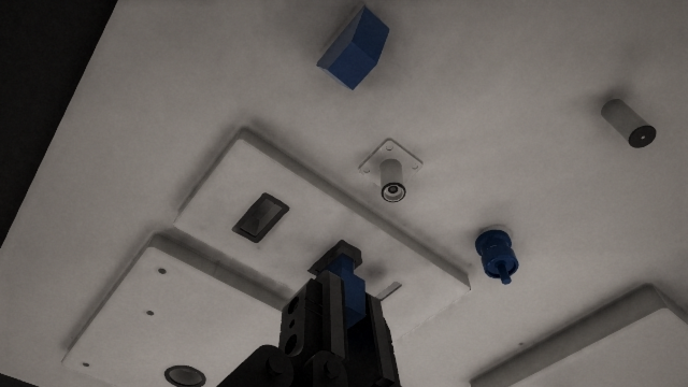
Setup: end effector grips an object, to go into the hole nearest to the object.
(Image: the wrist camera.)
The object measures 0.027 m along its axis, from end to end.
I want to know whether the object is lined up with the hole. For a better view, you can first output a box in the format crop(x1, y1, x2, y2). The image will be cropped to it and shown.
crop(270, 210, 380, 320)
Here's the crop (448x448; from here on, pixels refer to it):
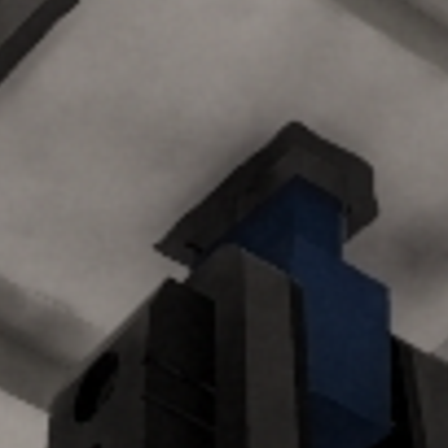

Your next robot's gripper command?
It's lined up and straight, so push it straight in.

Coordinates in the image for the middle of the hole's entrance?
(276, 219)

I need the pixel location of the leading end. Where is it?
(273, 235)

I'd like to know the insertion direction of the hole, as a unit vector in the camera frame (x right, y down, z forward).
[0.02, -0.59, 0.81]

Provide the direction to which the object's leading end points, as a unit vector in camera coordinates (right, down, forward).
[0.02, -0.62, 0.79]

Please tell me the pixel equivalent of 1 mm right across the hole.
9.9

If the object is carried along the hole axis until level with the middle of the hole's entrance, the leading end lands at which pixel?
(274, 218)
